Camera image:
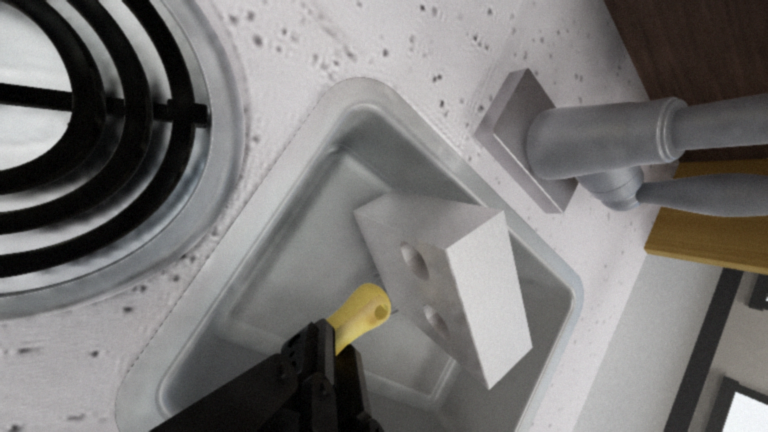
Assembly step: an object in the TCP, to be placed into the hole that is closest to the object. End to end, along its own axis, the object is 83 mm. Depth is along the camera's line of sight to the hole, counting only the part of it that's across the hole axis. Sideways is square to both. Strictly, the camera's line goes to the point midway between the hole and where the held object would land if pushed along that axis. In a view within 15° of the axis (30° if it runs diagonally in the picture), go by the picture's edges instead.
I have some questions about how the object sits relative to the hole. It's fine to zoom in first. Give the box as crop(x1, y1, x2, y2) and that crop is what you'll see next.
crop(310, 220, 460, 370)
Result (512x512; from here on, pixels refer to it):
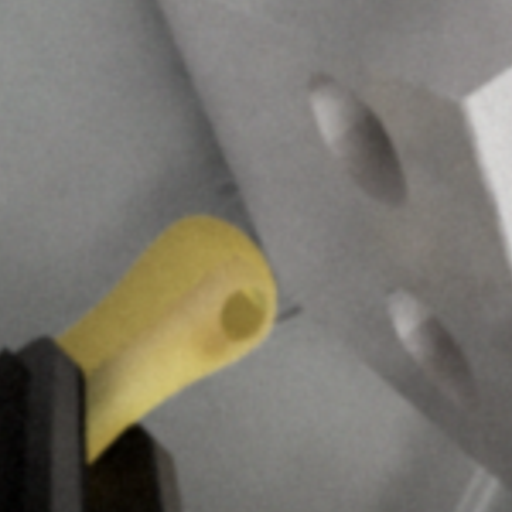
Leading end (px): [256, 247]
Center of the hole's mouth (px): [355, 140]
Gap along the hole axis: 19.6 mm

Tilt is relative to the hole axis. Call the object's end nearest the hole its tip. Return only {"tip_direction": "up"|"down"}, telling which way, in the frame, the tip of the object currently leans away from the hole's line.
{"tip_direction": "up"}

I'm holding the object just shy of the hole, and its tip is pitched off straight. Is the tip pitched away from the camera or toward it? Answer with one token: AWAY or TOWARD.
TOWARD

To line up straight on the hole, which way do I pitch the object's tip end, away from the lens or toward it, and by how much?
Away from the lens, 4.7°

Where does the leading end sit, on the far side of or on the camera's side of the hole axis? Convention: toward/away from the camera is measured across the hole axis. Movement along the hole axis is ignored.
Far side

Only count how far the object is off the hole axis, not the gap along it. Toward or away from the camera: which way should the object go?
Toward the camera
